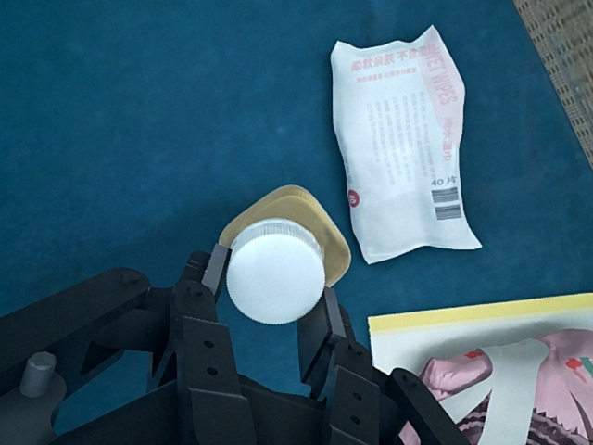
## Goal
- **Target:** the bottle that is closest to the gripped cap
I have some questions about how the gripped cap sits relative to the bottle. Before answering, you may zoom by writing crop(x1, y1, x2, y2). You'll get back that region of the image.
crop(170, 190, 330, 350)
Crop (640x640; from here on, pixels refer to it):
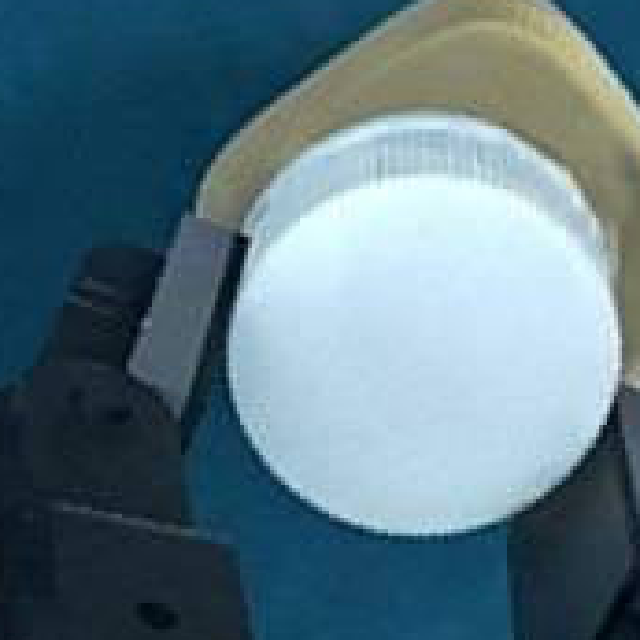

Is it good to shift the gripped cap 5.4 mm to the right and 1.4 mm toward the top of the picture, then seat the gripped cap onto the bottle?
Not yet. Tilt the gripped cap's tail end 15.6 deg toward the top of the picture, pivoting on its leading end. Then make that move, and guide it straight on.

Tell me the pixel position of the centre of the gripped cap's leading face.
[421, 292]

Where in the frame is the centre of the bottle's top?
[471, 269]

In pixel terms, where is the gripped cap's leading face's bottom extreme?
[420, 463]

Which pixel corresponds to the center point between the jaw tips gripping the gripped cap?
[383, 410]

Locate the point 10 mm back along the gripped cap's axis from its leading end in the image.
[422, 330]

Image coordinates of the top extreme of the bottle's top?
[471, 119]

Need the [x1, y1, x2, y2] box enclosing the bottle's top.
[321, 120, 619, 417]

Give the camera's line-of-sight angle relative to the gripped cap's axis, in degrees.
21.2 deg

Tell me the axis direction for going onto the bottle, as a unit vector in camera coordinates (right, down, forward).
[-0.05, -0.01, 1.00]

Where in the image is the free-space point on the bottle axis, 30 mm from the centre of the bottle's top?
[480, 297]

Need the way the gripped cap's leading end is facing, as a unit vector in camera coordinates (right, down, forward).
[-0.06, -0.28, 0.96]

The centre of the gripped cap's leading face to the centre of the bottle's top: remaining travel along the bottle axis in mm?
Unclear when looking along the axis: about 7 to 28 mm. A look from the side would help.

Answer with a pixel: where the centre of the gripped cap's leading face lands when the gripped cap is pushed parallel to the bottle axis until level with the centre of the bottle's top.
[421, 282]
